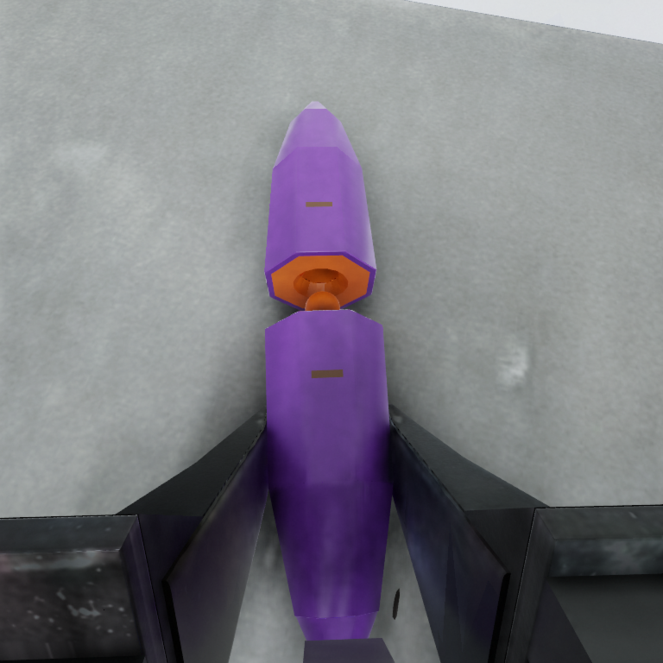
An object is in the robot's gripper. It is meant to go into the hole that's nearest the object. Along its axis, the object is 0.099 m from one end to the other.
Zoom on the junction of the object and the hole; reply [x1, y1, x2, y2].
[220, 240, 390, 410]
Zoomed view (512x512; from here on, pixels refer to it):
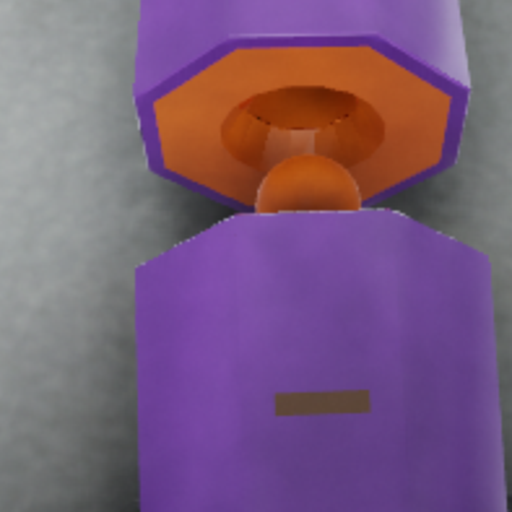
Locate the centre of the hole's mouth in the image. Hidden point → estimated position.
[303, 132]
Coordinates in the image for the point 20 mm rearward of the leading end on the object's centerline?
[314, 336]
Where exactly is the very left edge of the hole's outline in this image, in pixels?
[223, 135]
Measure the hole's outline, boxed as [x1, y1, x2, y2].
[224, 88, 381, 172]
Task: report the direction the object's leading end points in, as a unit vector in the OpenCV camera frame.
[-0.05, -0.90, 0.43]
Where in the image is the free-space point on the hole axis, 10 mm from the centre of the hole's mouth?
[305, 216]
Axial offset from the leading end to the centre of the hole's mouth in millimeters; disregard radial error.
2 mm
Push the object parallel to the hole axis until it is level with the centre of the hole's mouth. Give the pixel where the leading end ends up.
[306, 141]
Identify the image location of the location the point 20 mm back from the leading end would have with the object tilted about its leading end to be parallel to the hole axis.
[312, 335]
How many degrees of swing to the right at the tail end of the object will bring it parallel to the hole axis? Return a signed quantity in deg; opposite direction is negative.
-1
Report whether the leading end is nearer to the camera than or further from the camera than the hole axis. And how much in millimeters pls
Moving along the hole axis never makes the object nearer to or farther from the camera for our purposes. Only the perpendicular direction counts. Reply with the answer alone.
2 mm further
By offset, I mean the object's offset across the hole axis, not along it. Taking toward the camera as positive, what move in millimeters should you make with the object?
2 mm
